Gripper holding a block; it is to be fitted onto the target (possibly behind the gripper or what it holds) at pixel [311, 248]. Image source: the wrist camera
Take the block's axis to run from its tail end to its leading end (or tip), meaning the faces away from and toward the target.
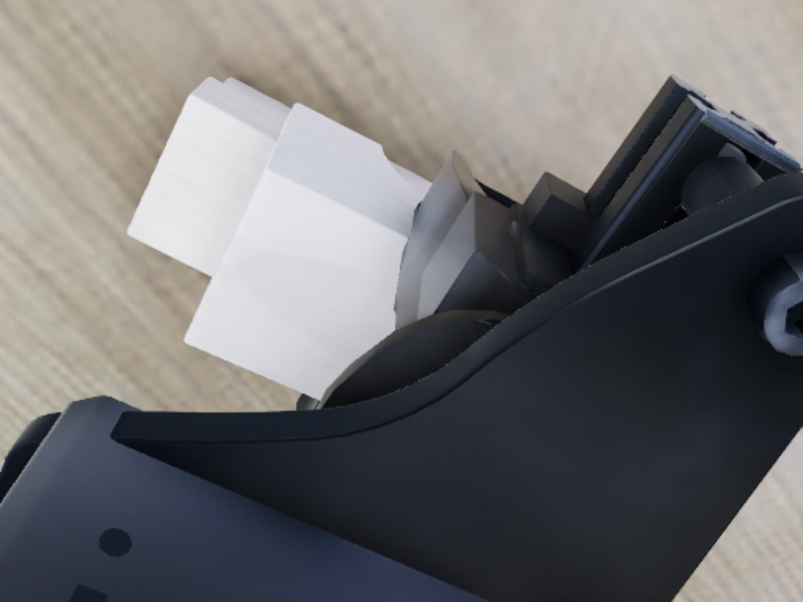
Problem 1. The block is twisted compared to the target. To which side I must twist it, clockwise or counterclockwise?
Clockwise
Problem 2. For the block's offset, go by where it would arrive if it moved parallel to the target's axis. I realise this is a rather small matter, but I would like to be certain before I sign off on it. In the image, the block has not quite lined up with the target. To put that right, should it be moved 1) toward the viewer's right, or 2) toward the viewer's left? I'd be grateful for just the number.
2
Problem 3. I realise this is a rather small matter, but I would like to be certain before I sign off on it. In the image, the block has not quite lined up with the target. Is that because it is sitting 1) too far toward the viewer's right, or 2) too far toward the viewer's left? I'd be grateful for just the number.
1
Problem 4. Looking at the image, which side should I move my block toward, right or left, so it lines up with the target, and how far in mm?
Left, 20 mm
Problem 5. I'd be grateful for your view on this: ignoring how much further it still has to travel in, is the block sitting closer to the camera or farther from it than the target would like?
closer
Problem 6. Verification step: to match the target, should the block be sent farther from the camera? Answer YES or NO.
YES
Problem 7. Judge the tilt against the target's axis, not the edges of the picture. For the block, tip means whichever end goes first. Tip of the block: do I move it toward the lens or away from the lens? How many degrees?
Away from the lens, 3°
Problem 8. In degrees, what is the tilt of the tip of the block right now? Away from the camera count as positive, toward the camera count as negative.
-3°
